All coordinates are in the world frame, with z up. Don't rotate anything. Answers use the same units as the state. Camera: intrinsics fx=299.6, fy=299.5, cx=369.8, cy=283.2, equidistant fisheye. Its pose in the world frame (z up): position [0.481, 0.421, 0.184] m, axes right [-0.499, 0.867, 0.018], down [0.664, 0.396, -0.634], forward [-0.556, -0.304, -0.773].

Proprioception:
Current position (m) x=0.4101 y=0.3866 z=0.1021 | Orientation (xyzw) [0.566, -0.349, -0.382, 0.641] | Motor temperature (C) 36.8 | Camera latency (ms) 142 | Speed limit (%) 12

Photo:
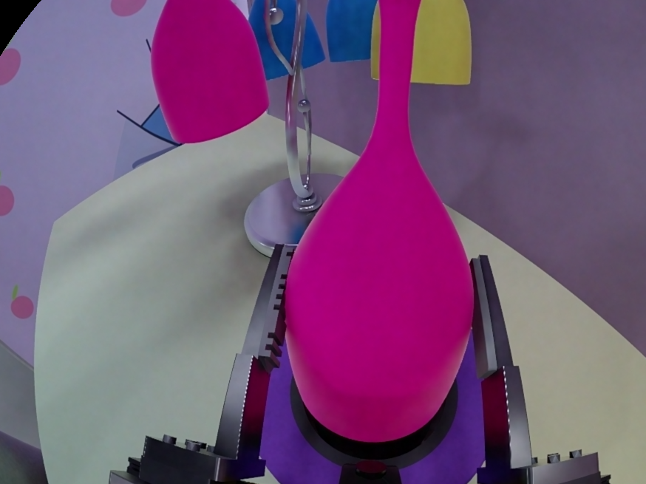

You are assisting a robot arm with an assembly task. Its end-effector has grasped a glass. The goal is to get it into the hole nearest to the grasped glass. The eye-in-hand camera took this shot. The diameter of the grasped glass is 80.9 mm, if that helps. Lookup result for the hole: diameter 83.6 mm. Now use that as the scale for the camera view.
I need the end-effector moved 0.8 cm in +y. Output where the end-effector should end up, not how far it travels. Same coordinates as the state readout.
x=0.4101 y=0.3946 z=0.1021
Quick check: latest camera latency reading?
142 ms
